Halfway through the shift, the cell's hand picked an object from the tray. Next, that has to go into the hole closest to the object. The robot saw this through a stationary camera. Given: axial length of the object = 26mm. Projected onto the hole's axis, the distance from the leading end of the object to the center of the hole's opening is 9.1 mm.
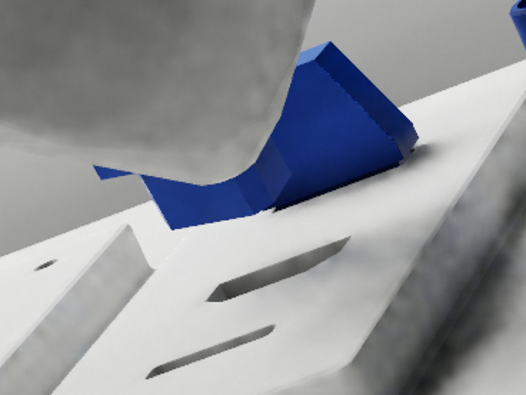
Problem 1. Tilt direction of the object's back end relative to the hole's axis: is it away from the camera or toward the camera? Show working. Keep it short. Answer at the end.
If it were straight, the object would be seen about 79° from end-on
It's seen about 65° from end-on
Its back end leans 79 - 65 = 14° toward the camera, so its bottom points away from the camera
So: toward
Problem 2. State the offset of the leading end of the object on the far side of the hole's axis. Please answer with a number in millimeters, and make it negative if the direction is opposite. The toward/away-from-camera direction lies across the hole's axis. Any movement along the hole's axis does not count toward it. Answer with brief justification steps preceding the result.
Bottom at (225, 203), hole at (277, 270)
Gap along the axis ≈ 9.1 mm
Pushed straight in, it lands at (254, 268)
Its miss has a component of 11.3 px away from the camera
Scale that way ≈ 1.66 px/mm
Offset = 11.3 / 1.66 = 6.8 mm
So: +6.8
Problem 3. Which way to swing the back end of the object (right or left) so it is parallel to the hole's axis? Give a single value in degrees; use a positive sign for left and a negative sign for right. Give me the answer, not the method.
-4
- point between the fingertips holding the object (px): (164, 86)
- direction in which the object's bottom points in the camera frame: [0.42, 0.81, 0.41]
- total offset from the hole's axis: 7.2 mm
